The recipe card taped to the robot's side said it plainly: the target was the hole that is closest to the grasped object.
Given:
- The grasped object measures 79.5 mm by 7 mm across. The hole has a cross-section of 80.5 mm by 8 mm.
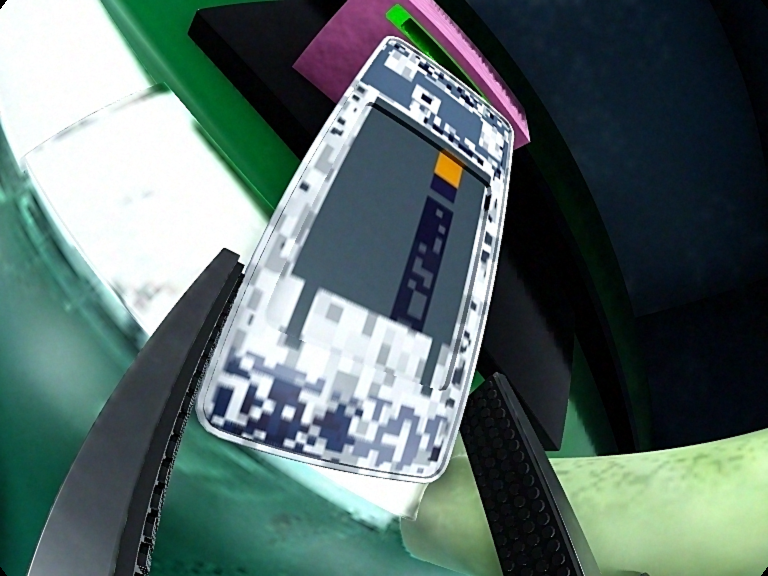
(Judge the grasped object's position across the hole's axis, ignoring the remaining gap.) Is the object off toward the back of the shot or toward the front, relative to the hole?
Toward the front
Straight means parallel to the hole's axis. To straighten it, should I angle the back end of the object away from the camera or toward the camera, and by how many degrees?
Toward the camera, 13.8 degrees
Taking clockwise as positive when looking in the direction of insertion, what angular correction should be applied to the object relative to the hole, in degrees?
9.6°
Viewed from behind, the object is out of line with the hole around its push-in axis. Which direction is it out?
Counterclockwise
